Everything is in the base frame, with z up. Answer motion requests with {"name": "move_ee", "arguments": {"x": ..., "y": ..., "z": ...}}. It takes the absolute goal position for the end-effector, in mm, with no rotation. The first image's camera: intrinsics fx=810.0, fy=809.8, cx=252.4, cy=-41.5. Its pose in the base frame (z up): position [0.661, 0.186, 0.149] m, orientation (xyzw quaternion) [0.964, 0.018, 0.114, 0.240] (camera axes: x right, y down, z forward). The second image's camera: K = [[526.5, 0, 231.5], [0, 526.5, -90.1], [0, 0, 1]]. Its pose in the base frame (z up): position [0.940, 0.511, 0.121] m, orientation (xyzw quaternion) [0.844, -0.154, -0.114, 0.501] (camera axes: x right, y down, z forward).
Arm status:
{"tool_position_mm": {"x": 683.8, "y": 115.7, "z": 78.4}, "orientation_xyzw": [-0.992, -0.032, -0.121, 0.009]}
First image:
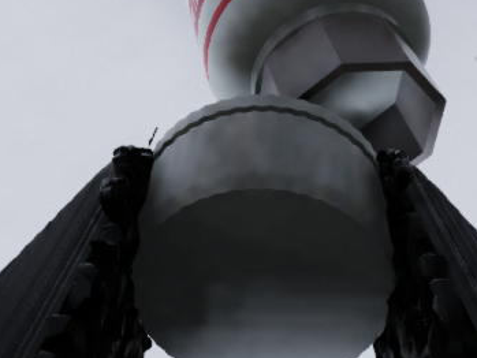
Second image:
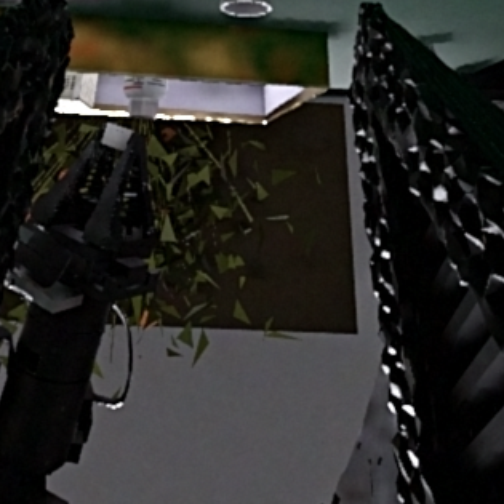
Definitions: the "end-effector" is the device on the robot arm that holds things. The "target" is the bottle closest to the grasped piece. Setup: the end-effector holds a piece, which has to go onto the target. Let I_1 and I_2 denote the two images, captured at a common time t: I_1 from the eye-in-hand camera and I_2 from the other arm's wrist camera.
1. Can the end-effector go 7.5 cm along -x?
{"name": "move_ee", "arguments": {"x": 608.8, "y": 115.7, "z": 78.4}}
